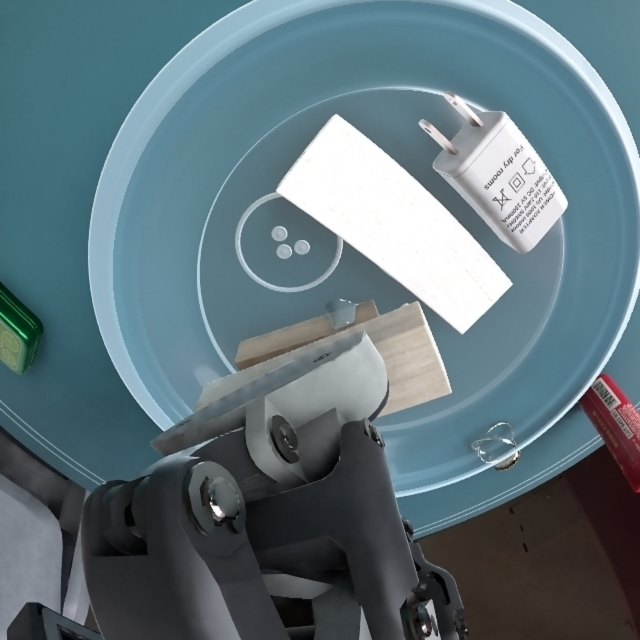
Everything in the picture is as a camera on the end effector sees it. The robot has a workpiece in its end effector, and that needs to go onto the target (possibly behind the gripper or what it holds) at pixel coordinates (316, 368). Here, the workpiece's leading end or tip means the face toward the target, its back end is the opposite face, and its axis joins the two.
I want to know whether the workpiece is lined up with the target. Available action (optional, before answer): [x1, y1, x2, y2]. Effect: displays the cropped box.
[190, 230, 580, 620]
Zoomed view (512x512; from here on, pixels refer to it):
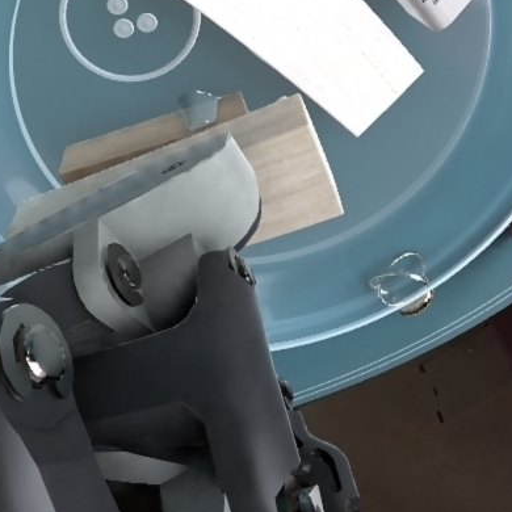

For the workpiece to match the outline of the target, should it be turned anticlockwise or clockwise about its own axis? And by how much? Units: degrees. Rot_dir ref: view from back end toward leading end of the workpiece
Clockwise, 10°

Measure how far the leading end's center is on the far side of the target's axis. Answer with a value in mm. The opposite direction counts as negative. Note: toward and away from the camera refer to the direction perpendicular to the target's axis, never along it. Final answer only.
-2.9

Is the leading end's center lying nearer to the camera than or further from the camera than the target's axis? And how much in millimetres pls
Nearer, 2.9 mm

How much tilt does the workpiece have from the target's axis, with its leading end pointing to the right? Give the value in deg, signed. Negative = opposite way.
8

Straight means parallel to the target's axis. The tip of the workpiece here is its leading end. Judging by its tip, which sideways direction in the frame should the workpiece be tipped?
Left

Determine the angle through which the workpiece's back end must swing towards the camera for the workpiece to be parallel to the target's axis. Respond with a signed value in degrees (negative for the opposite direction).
-1
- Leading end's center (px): (166, 193)
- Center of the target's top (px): (165, 182)
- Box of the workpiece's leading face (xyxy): [22, 91, 333, 259]
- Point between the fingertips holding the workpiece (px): (153, 216)
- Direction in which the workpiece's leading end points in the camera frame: [0.11, -0.52, 0.85]
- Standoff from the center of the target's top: 8.4 mm
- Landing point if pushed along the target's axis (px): (165, 174)
